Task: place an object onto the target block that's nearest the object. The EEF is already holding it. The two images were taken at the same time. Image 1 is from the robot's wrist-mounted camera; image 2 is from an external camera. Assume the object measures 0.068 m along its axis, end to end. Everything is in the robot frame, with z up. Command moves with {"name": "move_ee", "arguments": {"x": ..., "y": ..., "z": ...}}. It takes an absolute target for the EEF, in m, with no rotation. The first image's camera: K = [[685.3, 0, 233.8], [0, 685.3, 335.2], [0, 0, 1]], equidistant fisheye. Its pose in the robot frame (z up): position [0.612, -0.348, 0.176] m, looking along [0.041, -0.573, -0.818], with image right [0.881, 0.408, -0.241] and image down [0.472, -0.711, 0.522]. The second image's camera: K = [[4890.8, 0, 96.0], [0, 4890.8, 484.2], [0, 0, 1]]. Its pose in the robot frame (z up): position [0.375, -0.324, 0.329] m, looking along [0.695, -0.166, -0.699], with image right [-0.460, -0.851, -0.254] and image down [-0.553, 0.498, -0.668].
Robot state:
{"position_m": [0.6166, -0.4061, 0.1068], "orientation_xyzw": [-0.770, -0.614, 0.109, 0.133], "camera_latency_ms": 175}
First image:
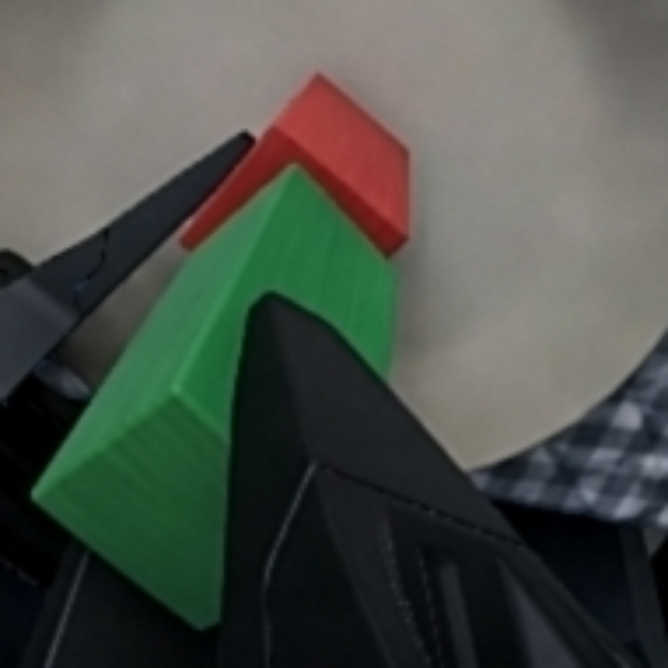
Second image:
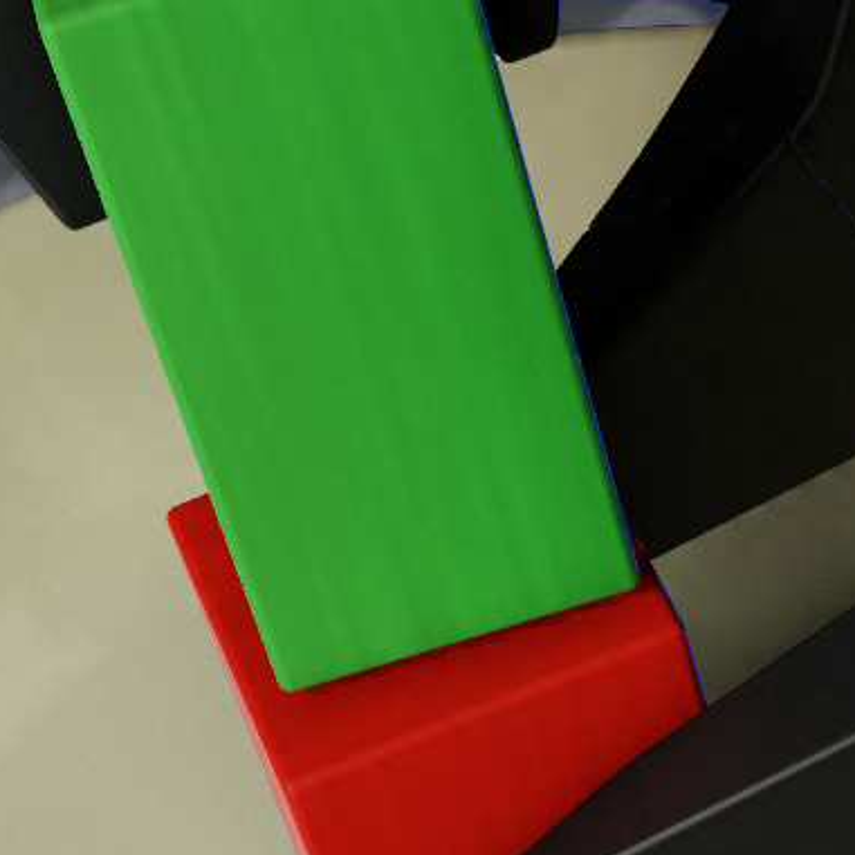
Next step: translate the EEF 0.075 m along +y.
{"name": "move_ee", "arguments": {"x": 0.6166, "y": -0.3311, "z": 0.1068}}

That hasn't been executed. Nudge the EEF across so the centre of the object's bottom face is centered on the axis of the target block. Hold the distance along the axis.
{"name": "move_ee", "arguments": {"x": 0.6139, "y": -0.4033, "z": 0.1068}}
